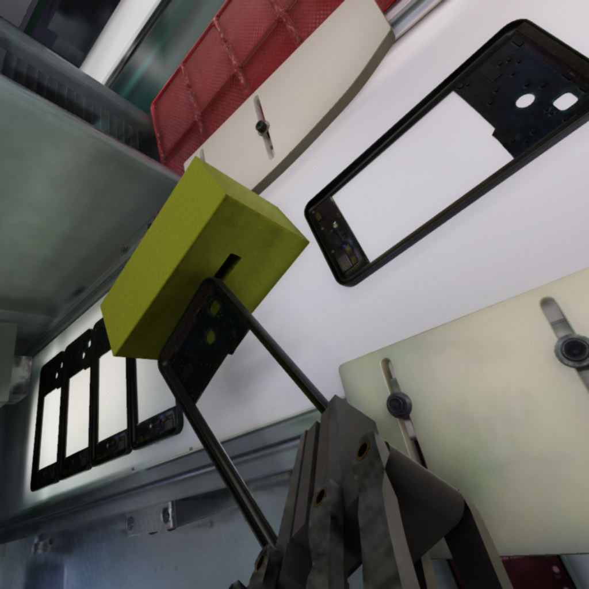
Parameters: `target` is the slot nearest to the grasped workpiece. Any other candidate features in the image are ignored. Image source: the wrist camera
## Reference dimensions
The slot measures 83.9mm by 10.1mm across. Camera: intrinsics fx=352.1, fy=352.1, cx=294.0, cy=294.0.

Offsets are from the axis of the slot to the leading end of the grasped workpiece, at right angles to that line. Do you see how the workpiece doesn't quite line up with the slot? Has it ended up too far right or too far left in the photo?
It's ended up too far left.

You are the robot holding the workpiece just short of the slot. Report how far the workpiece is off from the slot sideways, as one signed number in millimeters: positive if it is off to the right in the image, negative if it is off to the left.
-17.6 mm

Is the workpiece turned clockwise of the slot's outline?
No.

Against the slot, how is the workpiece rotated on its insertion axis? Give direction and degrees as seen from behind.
Anticlockwise 1.8°

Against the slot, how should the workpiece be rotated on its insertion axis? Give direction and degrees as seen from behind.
Clockwise 1.8°

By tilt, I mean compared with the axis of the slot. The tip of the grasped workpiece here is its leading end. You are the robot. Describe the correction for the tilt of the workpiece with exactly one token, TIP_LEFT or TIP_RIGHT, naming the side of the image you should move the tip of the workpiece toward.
TIP_RIGHT
